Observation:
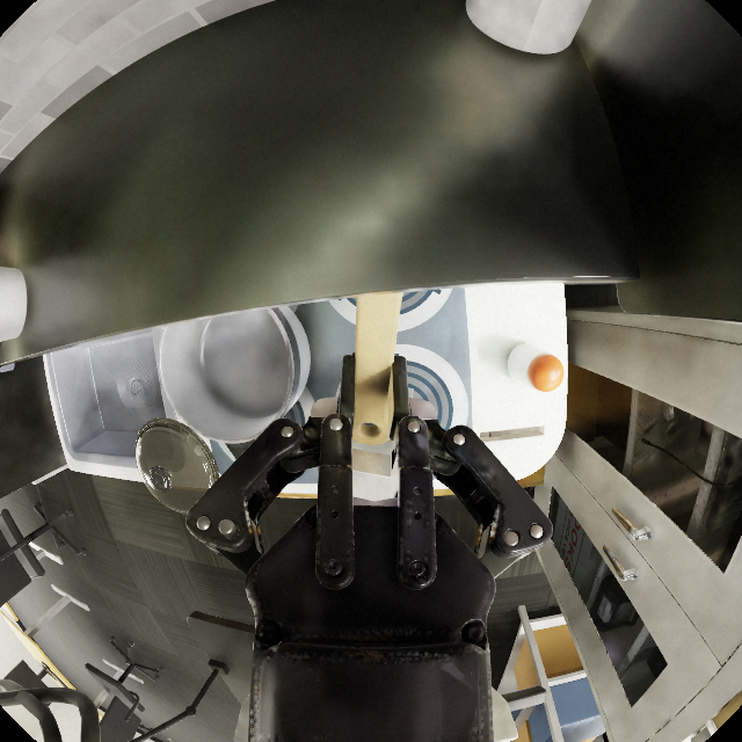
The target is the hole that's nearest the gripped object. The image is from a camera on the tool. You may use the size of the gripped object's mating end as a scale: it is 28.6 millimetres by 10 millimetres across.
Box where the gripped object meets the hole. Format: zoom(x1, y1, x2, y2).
zoom(260, 320, 450, 510)
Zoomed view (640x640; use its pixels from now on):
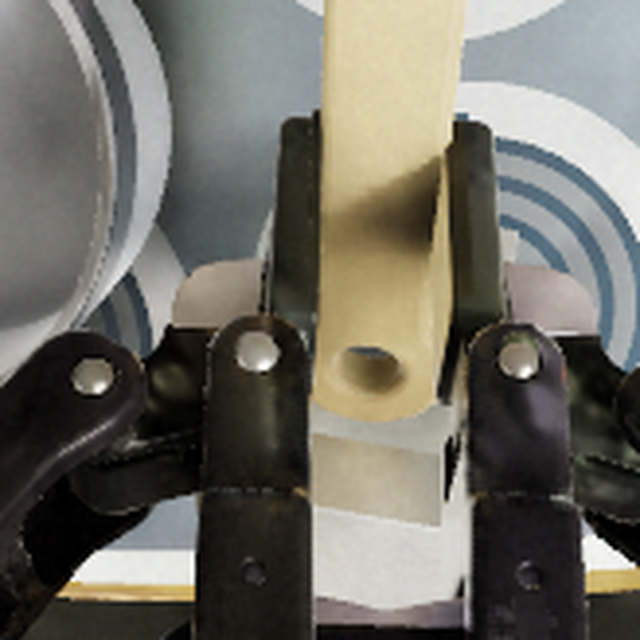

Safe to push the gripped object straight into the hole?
No. Turn the gripped object 4° clockwise, as seen from its back end. Then guide it straight in.

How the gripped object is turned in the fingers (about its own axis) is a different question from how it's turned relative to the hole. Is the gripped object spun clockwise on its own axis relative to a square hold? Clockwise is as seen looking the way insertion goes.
Yes
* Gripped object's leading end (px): x=365, y=404
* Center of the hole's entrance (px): x=363, y=409
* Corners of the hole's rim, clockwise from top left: x=282, y=363, x=459, y=394, x=450, y=456, x=264, y=423
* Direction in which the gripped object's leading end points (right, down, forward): [-0.05, 0.78, 0.63]
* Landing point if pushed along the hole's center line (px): x=365, y=406
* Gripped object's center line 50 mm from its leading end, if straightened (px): x=388, y=194
